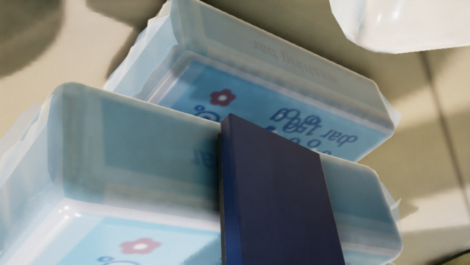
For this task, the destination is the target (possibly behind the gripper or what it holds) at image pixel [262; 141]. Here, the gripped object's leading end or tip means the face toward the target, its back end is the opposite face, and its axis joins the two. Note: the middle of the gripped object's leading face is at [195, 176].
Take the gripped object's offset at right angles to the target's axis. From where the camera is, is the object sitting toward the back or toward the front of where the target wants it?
front
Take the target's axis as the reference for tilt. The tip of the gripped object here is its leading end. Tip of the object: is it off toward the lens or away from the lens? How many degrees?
Toward the lens, 3°
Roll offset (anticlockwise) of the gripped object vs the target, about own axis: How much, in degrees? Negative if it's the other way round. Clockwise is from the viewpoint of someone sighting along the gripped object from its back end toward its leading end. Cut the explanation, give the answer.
-1
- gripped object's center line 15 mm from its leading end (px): [203, 227]
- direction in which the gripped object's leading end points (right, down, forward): [-0.18, -0.82, 0.55]
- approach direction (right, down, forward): [-0.17, -0.79, 0.59]
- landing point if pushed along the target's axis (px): [183, 94]
